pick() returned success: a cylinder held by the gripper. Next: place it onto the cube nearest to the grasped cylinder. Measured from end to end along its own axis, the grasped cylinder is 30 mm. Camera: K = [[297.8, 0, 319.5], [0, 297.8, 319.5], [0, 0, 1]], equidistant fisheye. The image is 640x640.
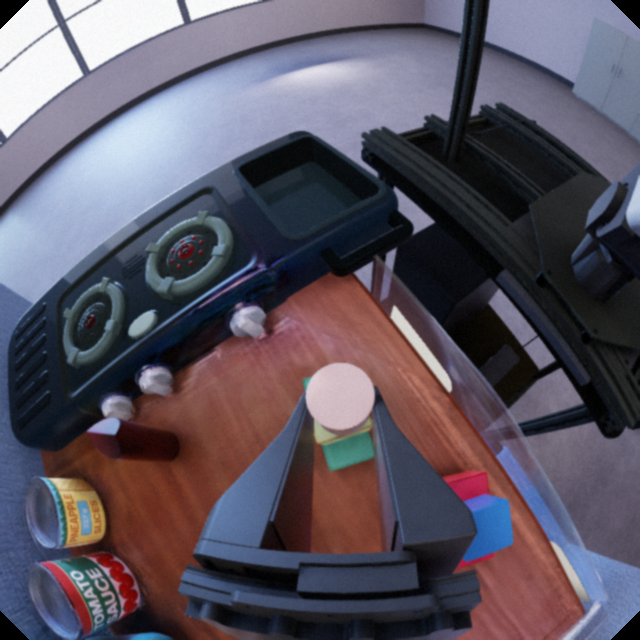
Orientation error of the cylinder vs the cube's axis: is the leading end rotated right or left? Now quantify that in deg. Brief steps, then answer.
Leading end at (342, 407)
20 mm back along its center line: (341, 399)
If it were straight, that would be at (341, 400)
The difference has a component of 0.0 px left
At about 2.27 px/mm, that's 0.0 / 2.27 = 0.0 mm
Its rear end leans asin(0.0 / 20) = 0° that way
Answer: 0°
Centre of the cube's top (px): (336, 410)
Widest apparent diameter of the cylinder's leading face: 56 px
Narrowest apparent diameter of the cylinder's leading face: 54 px
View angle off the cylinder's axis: 10°

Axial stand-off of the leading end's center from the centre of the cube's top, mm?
Hard to tell from nearly end-on: about 1 to 18 mm. A look from the side would help.
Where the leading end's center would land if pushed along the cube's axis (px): (342, 409)
